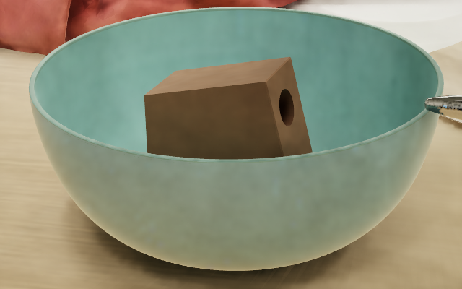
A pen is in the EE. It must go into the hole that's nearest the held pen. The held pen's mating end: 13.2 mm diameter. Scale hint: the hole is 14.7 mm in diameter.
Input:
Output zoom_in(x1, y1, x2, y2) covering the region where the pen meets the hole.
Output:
zoom_in(182, 0, 462, 280)
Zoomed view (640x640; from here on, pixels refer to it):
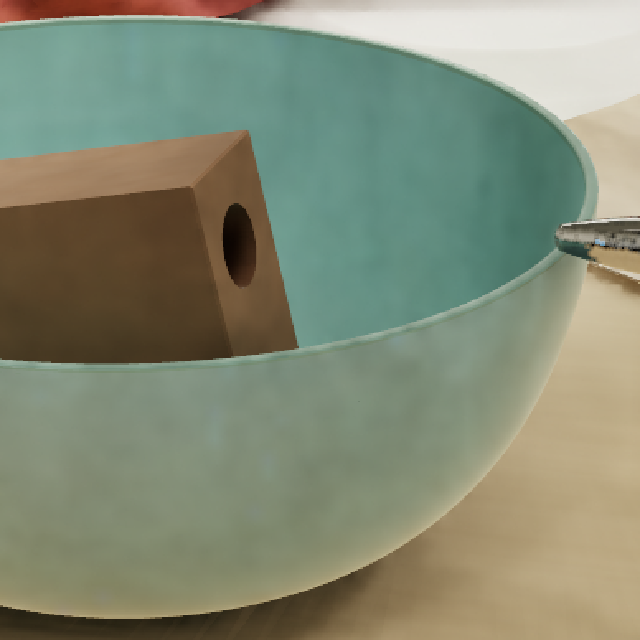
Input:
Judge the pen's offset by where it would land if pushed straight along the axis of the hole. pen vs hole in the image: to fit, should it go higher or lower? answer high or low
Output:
high
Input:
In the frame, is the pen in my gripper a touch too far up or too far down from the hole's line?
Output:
down
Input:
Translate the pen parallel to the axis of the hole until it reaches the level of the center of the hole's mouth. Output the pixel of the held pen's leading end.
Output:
(250, 265)
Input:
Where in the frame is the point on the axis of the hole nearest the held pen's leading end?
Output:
(548, 215)
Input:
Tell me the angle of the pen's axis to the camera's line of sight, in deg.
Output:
77
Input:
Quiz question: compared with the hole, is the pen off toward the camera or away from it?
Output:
Away from it
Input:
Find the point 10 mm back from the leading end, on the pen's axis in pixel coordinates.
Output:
(618, 242)
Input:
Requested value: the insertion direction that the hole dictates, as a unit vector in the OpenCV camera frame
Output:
[-0.90, 0.07, 0.44]
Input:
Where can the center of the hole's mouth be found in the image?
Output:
(239, 245)
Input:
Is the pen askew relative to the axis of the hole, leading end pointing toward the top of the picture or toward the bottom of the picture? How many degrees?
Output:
11° up
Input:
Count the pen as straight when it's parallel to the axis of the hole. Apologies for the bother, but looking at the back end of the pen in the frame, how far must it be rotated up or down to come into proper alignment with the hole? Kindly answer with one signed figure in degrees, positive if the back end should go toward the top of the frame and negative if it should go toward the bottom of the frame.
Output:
+11°
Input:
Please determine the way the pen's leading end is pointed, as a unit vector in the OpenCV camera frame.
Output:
[-0.91, -0.11, 0.40]
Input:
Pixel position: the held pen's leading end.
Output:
(556, 236)
